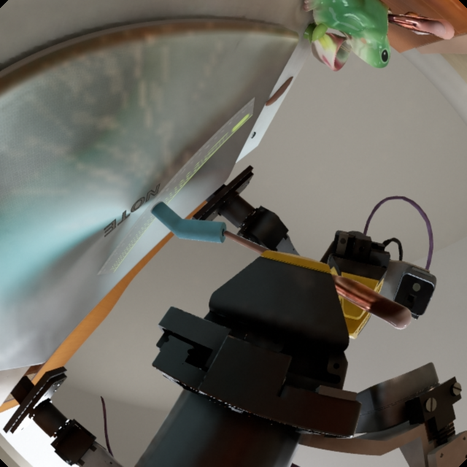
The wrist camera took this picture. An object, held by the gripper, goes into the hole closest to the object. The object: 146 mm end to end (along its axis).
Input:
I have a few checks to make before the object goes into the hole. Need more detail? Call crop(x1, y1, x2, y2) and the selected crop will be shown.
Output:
crop(200, 190, 300, 290)
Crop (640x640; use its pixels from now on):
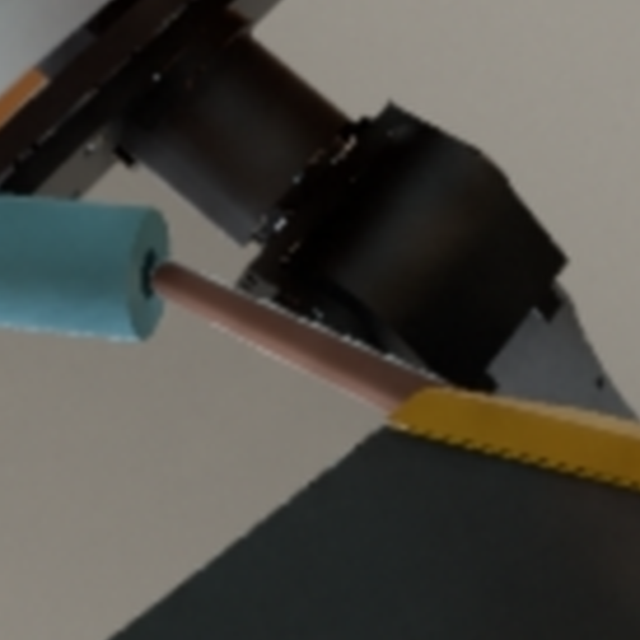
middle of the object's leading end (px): [155, 272]
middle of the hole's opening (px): [149, 274]
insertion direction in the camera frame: [-0.96, -0.09, 0.27]
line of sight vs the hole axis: 72 degrees
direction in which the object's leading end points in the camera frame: [-0.77, -0.39, 0.51]
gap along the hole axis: 1.3 mm
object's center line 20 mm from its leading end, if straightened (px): [316, 287]
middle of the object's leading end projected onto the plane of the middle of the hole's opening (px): [145, 271]
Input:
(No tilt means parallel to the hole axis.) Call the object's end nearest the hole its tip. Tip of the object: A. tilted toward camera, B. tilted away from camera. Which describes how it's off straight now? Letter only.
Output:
B
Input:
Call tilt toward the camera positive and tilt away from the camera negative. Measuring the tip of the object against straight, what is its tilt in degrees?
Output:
-17°
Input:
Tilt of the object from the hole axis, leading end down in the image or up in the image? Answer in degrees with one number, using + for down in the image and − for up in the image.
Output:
-18
